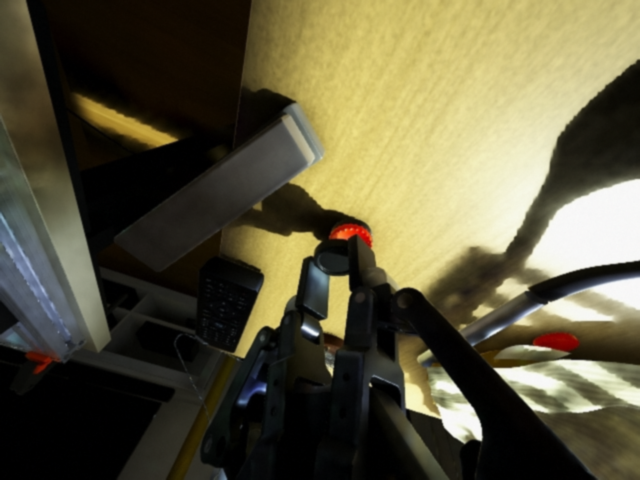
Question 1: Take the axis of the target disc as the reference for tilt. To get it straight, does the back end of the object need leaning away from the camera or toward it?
Toward the camera
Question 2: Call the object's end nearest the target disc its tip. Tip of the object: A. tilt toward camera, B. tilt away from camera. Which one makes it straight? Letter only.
B
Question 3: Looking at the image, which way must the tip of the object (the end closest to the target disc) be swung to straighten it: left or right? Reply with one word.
right
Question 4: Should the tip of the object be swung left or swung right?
It should be swung right.
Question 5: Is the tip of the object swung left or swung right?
It's swung left.
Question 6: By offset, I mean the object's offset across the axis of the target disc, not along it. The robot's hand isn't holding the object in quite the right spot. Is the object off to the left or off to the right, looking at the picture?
It's off to the left.
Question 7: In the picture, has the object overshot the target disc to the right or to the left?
It has overshot to the left.
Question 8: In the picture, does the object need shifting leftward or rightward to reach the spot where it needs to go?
It needs shifting rightward.
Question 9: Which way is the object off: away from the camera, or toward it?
toward
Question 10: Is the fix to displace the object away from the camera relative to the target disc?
Yes
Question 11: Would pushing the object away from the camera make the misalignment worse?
No
